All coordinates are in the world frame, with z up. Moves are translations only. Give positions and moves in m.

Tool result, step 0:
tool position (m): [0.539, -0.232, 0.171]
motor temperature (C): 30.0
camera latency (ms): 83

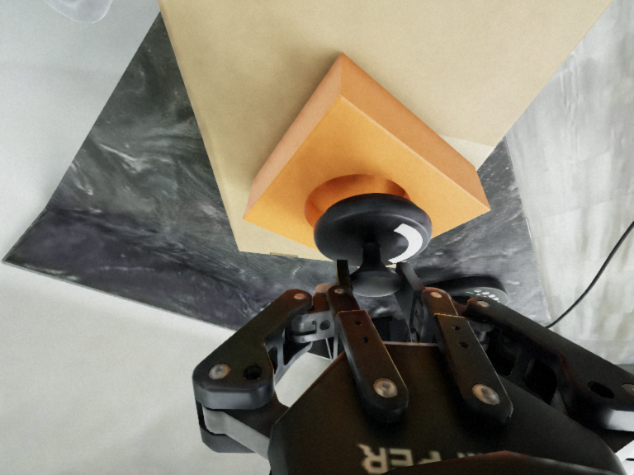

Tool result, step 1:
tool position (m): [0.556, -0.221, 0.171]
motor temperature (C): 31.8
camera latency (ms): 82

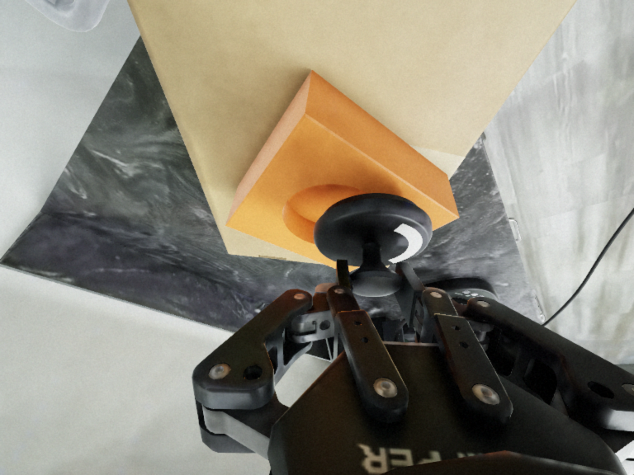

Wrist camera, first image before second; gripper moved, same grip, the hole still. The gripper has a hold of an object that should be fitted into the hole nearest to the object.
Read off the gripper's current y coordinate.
-0.221 m

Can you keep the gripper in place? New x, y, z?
[0.556, -0.221, 0.171]
